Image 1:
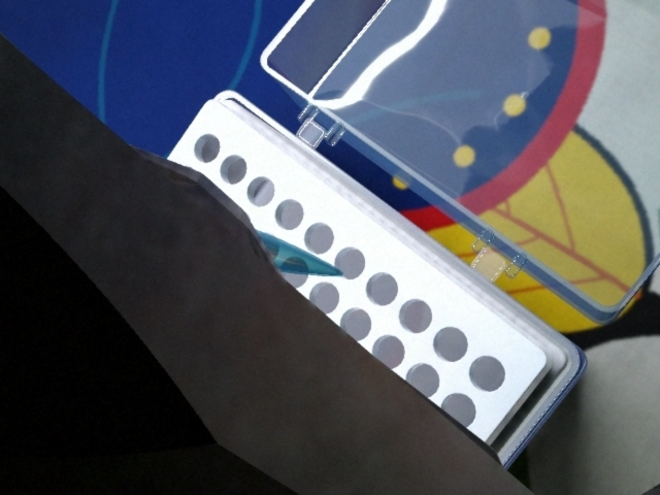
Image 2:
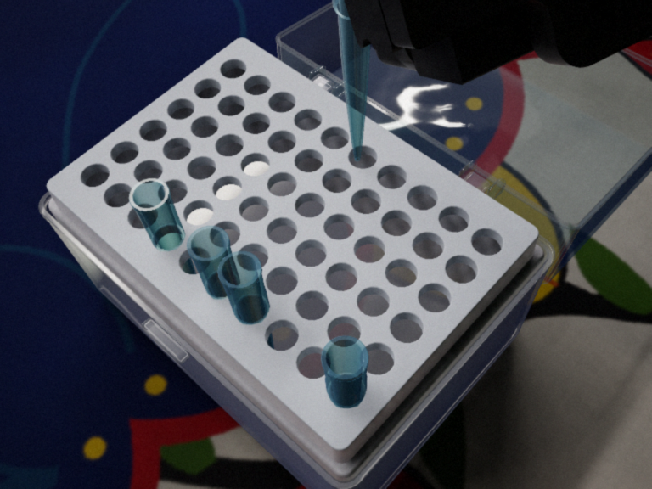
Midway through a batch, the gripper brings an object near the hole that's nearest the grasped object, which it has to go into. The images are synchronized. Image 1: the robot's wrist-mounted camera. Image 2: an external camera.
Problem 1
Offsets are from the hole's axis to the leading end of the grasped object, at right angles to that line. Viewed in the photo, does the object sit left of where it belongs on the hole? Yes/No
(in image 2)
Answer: Yes
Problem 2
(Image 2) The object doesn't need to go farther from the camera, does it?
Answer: Yes, it does.
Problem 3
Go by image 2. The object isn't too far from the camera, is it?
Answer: No, it isn't.
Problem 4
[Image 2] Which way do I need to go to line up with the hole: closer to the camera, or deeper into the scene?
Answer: Deeper into the scene.
